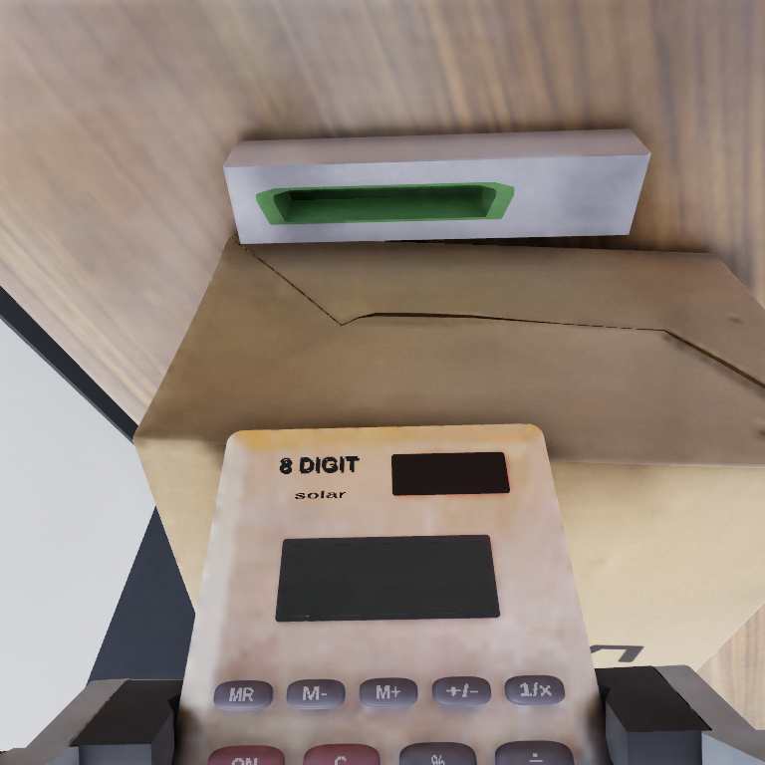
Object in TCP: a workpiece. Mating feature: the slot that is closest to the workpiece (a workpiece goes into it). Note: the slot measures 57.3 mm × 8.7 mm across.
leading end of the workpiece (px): (384, 431)

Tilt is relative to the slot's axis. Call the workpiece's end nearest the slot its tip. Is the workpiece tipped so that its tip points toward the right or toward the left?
Its tip points toward the left.
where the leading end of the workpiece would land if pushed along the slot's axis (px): (390, 239)
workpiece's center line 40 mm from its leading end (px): (389, 680)

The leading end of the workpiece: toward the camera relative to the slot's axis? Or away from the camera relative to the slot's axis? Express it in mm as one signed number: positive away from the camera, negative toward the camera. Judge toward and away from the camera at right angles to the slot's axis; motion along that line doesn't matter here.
+10

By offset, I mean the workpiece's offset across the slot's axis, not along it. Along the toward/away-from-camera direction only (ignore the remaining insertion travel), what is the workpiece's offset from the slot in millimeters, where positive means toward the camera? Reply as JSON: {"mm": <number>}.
{"mm": -10}

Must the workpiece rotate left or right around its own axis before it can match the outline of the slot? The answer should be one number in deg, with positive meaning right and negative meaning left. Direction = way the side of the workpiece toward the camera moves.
-1
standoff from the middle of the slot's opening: 71 mm

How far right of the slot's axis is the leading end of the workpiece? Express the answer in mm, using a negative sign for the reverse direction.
+2

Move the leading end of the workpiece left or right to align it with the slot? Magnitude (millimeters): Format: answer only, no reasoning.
left, 2 mm
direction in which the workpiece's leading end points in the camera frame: [-0.01, -0.79, 0.61]
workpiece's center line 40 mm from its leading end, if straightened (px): (376, 664)

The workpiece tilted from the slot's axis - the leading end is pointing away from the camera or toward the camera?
toward

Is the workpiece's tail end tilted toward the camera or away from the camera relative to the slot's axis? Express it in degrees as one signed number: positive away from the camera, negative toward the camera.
+10
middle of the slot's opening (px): (384, 203)
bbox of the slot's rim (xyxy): [277, 185, 496, 221]
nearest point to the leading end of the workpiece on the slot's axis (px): (373, 390)
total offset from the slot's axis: 10 mm
